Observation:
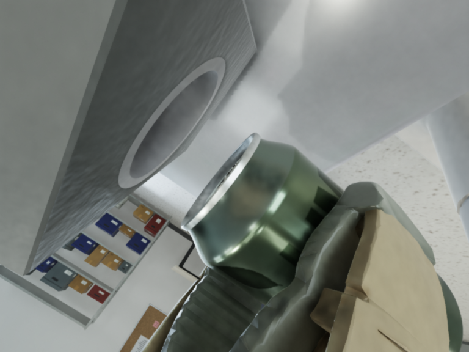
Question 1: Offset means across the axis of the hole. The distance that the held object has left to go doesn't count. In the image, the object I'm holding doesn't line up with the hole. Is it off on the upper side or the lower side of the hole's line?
lower
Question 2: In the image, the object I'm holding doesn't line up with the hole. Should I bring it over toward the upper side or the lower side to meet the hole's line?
upper
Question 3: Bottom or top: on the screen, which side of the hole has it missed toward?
bottom
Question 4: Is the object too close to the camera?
Yes.
